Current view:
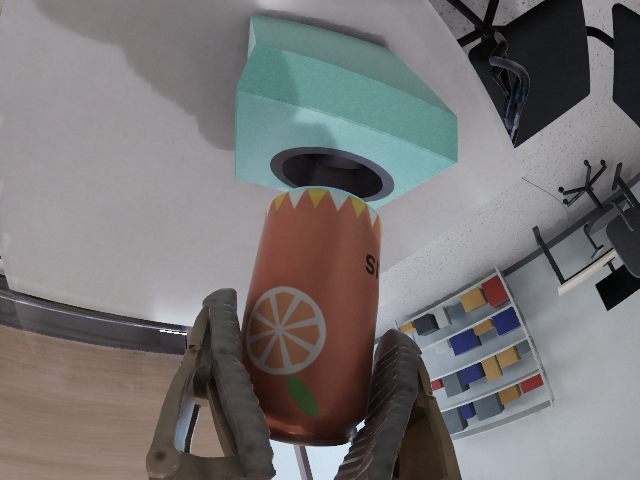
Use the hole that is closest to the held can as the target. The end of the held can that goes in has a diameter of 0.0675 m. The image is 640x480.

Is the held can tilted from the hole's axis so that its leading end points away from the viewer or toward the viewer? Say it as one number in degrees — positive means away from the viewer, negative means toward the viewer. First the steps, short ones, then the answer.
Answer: If it were straight, the held can would be seen about 73° from end-on
It's seen about 61° from end-on
Its rear end leans 73 - 61 = 12° toward the viewer, so its leading end points away from the viewer
So: 12
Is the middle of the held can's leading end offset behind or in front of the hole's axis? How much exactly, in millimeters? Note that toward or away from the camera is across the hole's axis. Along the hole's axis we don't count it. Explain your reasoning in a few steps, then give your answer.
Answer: Leading end at (324, 212), hole at (331, 179)
Gap along the axis ≈ 29.4 mm
Pushed straight in, it lands at (333, 167)
Its miss has a component of 11.6 px toward the viewer
Scale that way ≈ 0.64 px/mm
Offset = 11.6 / 0.64 = 18.1 mm
So: in front, 18.1 mm
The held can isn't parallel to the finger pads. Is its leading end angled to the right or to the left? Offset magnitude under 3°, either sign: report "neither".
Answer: neither
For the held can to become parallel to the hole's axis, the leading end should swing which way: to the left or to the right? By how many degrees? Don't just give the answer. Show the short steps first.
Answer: Leading end at (324, 212)
50 mm back along its center line: (312, 296)
If it were straight, that would be at (307, 297)
The difference has a component of 4.9 px to the right
At about 1.86 px/mm, that's 4.9 / 1.86 = 2.6 mm
Its rear end leans asin(2.6 / 50) = 3° that way, so its leading end points to the left
So: right, 3°
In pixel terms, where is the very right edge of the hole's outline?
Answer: (381, 189)
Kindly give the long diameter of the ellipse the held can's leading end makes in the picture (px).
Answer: 97 px
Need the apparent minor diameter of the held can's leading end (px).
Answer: 48 px
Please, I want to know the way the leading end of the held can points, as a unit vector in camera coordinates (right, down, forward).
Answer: [0.13, -0.90, 0.41]
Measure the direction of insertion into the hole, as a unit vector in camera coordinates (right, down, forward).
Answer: [0.19, -0.96, 0.20]
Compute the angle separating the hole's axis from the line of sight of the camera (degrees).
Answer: 67°
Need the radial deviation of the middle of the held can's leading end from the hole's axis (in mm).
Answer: 18.2 mm
